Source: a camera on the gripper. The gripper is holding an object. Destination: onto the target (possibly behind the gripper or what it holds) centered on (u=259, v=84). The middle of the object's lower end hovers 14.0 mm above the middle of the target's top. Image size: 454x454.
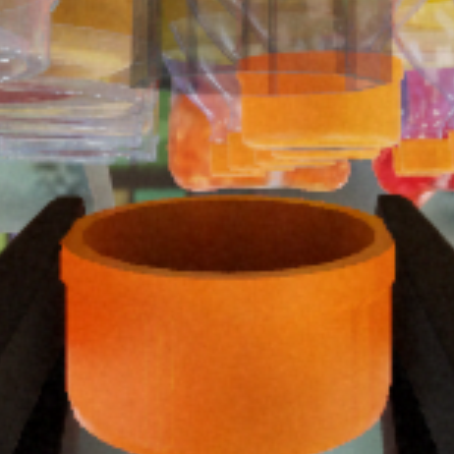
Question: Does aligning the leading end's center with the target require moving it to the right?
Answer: yes

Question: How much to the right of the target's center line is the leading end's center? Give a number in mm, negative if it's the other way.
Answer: -2.9

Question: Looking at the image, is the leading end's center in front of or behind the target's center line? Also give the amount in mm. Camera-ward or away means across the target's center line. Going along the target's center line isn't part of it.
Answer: Can't tell exactly from this view: somewhere between 10.0 mm in front and 3.0 mm behind. I'd look again from closer, or from another side.

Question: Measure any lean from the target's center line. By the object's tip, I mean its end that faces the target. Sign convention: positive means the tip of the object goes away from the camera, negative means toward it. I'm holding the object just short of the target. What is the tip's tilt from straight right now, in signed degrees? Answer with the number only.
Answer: -12
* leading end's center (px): (229, 231)
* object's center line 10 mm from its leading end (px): (229, 336)
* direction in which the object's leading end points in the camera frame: [0.00, -1.00, 0.01]
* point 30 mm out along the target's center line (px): (260, 406)
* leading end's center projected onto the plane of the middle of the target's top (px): (229, 82)
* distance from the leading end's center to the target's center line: 3.8 mm
